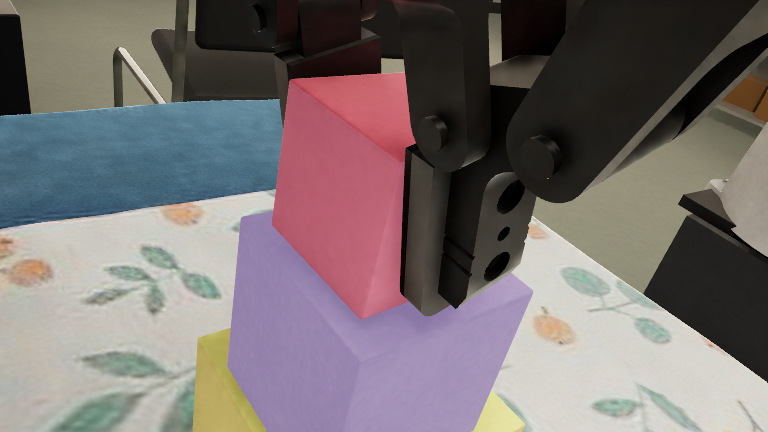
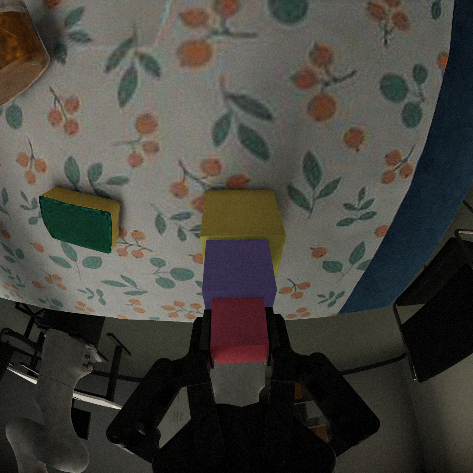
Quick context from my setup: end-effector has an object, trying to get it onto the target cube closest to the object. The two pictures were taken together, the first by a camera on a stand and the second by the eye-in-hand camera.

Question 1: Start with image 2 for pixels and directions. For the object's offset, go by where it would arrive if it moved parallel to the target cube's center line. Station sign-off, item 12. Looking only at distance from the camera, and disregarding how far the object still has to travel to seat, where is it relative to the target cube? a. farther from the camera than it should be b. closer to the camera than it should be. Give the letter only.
b
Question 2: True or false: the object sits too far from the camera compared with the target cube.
False
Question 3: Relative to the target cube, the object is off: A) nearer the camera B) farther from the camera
A
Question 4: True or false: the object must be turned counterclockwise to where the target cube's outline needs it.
False
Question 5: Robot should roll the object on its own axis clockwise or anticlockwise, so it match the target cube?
clockwise
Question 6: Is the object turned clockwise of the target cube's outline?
No.
